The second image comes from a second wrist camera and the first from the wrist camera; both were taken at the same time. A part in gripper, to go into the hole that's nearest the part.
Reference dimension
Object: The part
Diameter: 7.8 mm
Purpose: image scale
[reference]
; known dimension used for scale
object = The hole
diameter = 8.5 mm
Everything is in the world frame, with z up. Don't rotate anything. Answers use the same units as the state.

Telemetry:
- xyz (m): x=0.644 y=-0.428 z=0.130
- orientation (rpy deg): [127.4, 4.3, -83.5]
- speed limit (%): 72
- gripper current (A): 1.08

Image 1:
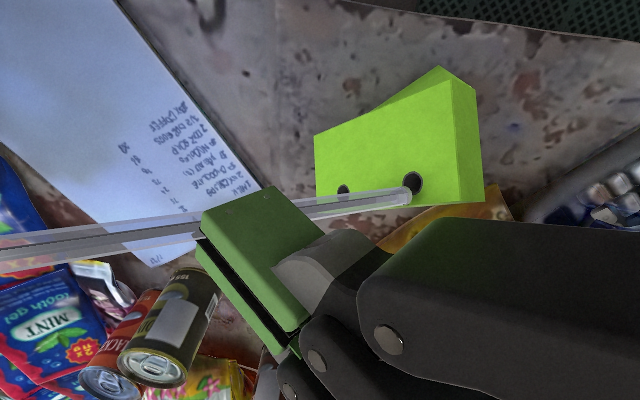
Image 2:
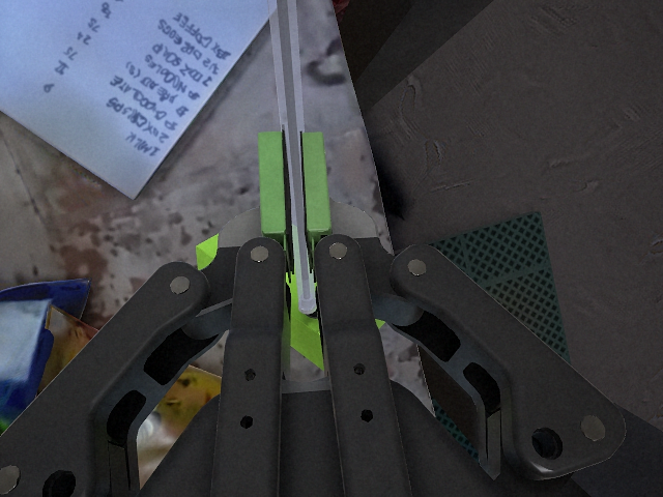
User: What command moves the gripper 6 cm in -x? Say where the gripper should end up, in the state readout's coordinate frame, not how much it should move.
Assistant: x=0.584 y=-0.428 z=0.130
